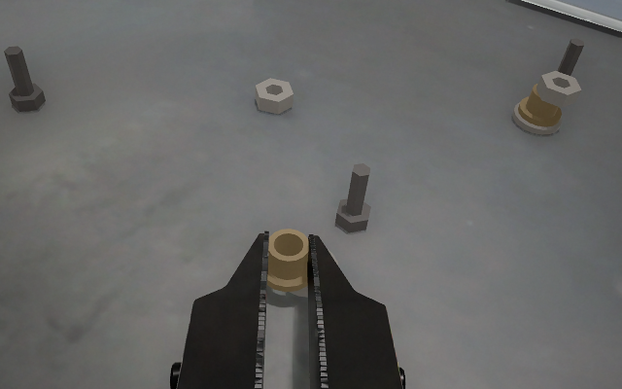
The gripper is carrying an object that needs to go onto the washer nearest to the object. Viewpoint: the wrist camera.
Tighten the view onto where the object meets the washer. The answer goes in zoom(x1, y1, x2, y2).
zoom(190, 179, 400, 389)
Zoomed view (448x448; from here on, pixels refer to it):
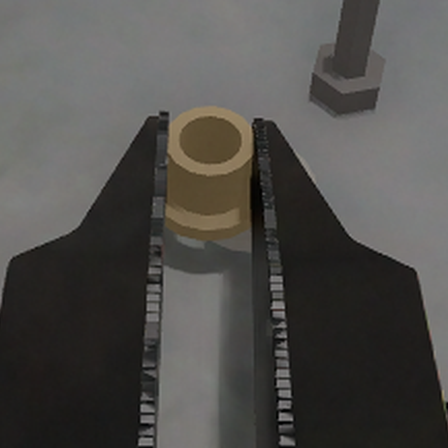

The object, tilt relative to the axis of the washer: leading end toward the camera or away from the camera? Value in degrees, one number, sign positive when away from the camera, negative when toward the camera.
-1

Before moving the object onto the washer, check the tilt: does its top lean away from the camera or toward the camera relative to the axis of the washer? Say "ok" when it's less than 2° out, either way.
ok

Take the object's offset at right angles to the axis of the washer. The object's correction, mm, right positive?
4.9 mm

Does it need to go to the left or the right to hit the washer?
right
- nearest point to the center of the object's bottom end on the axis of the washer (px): (252, 168)
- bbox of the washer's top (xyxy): [183, 135, 317, 242]
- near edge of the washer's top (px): (245, 242)
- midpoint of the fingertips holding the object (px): (210, 124)
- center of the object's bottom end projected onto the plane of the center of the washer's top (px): (206, 209)
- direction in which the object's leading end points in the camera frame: [-0.06, 0.71, 0.70]
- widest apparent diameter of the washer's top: 134 px
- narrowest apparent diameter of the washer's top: 107 px
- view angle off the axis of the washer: 38°

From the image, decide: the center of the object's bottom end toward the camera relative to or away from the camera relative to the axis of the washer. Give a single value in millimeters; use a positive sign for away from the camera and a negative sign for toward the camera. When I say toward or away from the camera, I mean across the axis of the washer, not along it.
-4.0

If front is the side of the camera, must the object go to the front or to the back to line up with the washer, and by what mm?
To the back, 4.0 mm.
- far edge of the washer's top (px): (255, 134)
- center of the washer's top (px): (250, 186)
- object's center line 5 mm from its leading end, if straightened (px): (209, 163)
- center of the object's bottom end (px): (207, 191)
